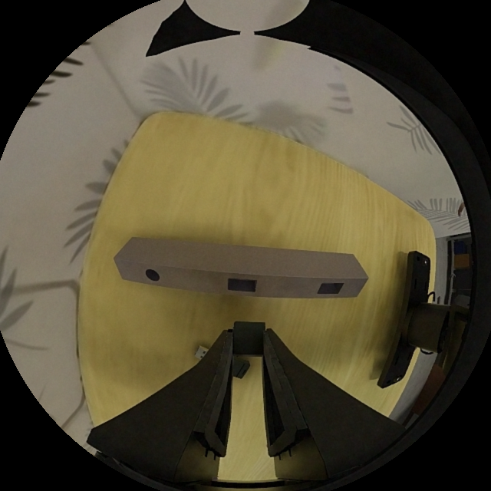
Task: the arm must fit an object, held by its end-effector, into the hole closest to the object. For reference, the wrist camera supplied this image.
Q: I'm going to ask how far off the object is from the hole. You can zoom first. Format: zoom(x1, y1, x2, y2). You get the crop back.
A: zoom(200, 270, 330, 400)
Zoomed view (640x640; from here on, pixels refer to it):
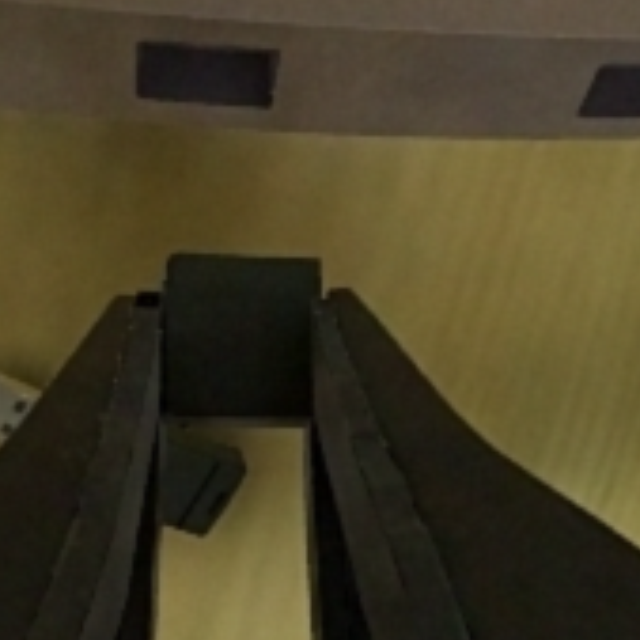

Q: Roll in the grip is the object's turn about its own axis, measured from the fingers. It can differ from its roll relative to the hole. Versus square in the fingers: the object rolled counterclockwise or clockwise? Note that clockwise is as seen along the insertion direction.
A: clockwise

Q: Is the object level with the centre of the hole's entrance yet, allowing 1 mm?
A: no

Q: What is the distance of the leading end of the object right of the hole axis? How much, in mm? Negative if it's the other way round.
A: 5

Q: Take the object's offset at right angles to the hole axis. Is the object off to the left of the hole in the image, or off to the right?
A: It's off to the right.
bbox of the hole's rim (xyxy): [135, 39, 281, 108]
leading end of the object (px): [237, 266]
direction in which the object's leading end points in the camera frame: [0.01, -0.74, 0.68]

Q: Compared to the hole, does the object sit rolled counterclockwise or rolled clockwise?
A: clockwise
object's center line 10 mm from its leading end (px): [237, 354]
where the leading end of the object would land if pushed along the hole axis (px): [241, 77]
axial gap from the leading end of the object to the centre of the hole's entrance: 29 mm

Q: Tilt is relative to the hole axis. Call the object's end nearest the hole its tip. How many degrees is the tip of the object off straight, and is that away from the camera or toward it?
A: 14°, toward the camera

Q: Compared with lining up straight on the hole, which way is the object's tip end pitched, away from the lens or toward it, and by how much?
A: Toward the lens, 14°
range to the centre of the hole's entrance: 11.6 cm
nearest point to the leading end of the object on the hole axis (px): [194, 264]
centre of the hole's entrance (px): [205, 75]
